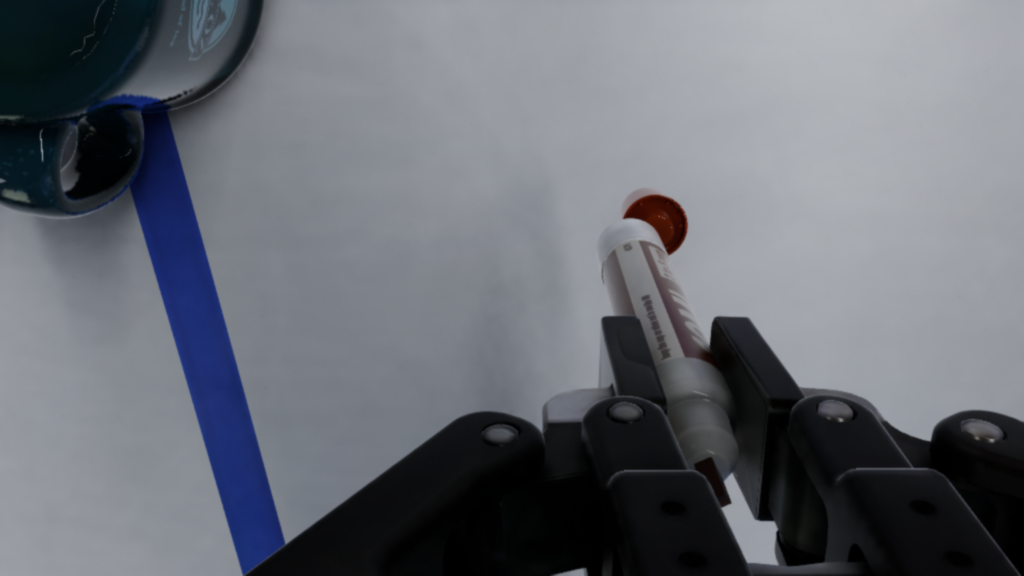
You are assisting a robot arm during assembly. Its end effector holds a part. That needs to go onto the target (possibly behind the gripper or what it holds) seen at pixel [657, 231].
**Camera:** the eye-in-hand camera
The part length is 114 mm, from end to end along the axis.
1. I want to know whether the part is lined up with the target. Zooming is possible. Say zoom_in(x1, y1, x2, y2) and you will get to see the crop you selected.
zoom_in(540, 180, 700, 340)
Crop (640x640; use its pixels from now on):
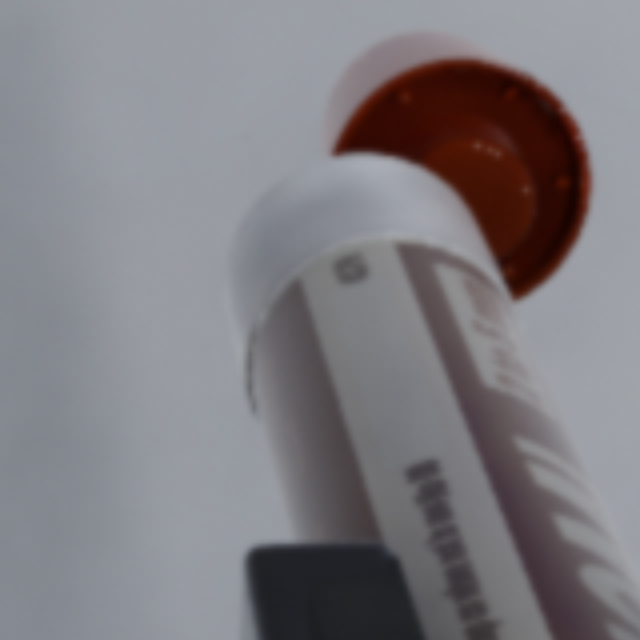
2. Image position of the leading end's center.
[354, 276]
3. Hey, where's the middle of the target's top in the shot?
[469, 205]
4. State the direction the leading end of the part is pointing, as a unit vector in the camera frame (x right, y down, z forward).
[0.00, -0.38, 0.92]
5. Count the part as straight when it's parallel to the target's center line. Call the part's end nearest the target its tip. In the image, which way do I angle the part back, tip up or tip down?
Tip down
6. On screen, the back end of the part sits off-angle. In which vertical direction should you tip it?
Up
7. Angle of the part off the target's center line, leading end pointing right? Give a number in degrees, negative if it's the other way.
-1.8
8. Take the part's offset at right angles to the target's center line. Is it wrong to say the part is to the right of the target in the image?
Yes
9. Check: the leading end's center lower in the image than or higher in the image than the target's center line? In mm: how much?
lower, 4.4 mm
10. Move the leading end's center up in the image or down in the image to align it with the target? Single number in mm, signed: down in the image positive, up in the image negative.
-4.4
